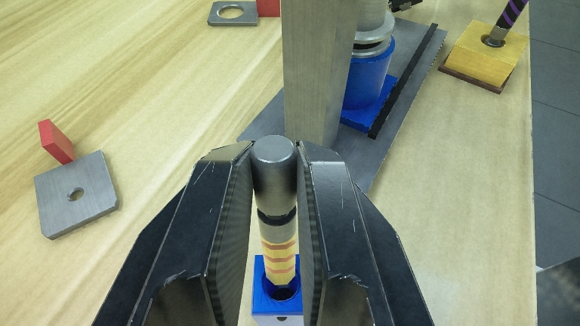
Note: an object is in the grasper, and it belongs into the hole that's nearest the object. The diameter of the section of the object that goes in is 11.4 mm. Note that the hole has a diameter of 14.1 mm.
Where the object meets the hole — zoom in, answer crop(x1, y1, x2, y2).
crop(220, 190, 330, 300)
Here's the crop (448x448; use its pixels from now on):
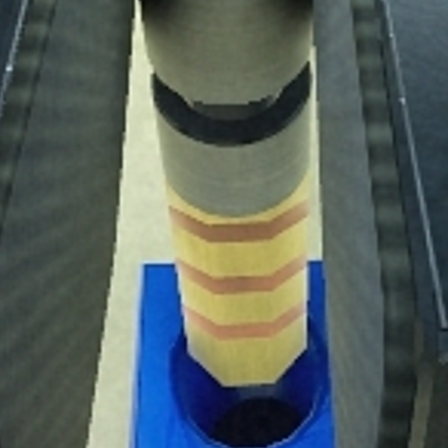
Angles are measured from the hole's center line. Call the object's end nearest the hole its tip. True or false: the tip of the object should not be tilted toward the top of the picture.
False
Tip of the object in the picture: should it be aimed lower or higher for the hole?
higher
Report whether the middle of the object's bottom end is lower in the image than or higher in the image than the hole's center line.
Higher
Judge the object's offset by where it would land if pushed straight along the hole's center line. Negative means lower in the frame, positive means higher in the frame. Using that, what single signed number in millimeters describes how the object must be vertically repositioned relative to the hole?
-3.1 mm
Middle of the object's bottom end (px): [247, 328]
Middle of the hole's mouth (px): [249, 371]
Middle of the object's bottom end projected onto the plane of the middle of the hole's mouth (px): [248, 339]
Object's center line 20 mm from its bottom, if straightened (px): [238, 263]
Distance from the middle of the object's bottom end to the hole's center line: 3.1 mm
